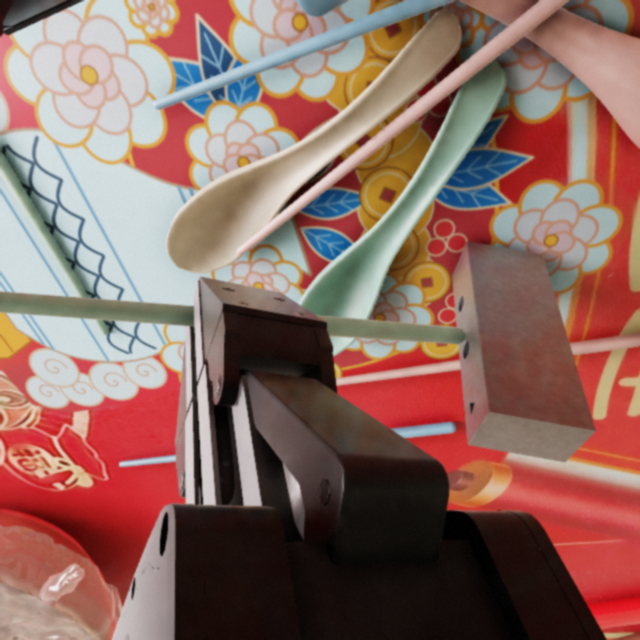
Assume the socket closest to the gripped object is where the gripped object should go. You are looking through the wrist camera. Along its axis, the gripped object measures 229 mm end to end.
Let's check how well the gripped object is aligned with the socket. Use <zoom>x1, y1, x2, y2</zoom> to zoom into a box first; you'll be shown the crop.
<zoom>400, 280, 500, 380</zoom>
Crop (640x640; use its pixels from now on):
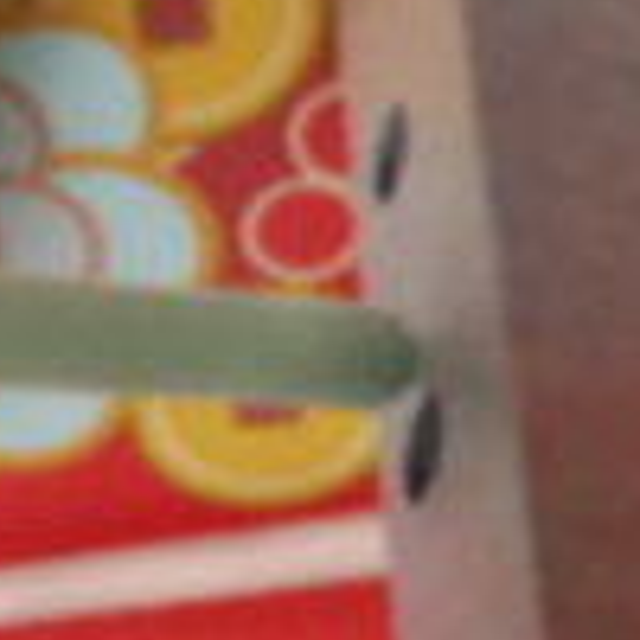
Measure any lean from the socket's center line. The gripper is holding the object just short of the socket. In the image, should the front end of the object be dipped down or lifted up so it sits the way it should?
down
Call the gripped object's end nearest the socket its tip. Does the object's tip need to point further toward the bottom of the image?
Yes
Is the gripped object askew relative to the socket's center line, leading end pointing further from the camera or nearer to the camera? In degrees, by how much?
Further, 30 deg
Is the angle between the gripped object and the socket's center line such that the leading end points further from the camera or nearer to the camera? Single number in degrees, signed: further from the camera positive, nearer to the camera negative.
30
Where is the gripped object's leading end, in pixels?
x=399, y=359
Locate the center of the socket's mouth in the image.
x=422, y=451
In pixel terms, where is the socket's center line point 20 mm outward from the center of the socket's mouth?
x=108, y=394
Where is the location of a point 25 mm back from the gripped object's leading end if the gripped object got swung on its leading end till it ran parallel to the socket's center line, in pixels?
x=5, y=288
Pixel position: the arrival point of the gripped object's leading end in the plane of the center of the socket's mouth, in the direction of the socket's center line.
x=440, y=367
